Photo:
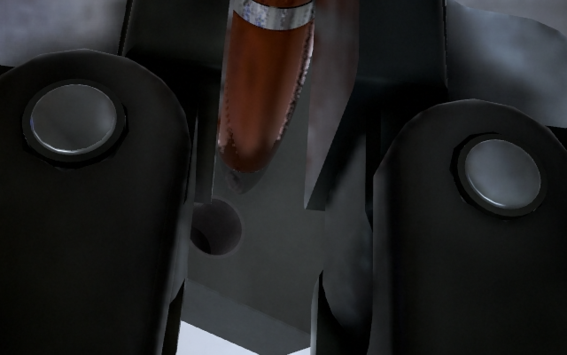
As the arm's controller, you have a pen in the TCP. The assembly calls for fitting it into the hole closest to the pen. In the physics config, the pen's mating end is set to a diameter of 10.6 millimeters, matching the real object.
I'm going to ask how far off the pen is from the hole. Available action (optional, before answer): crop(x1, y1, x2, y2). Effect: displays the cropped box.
crop(120, 60, 360, 300)
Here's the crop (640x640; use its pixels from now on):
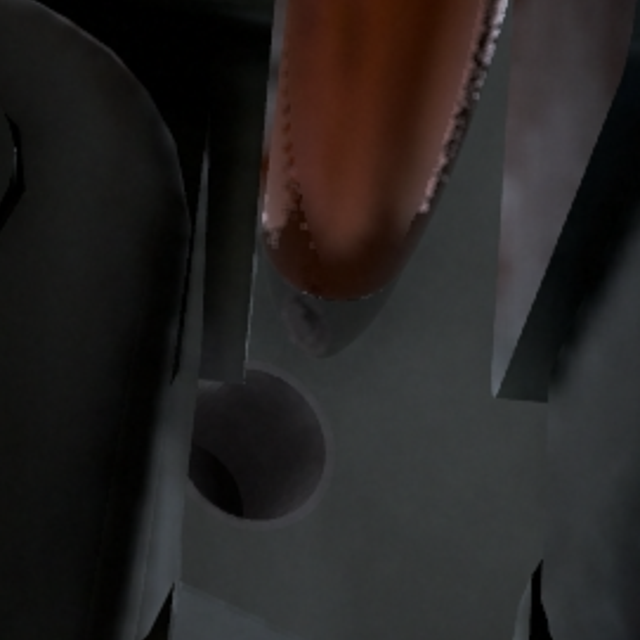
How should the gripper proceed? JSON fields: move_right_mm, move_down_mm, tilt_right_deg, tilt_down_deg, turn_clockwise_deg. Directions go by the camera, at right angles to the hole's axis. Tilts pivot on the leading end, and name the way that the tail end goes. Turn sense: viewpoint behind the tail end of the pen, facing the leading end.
{"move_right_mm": -1.3, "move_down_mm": 5.5, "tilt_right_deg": 19, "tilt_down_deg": 3, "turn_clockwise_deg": 0}
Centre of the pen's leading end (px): x=317, y=337
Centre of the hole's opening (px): x=252, y=443
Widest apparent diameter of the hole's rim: 158 px
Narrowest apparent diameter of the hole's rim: 140 px
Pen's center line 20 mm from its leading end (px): x=346, y=193
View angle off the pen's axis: 27°
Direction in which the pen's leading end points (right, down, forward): [-0.15, 0.46, 0.88]
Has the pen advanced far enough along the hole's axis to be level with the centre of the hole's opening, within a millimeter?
No
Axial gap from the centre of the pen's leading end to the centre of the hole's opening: 8.6 mm
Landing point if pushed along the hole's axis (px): x=272, y=377
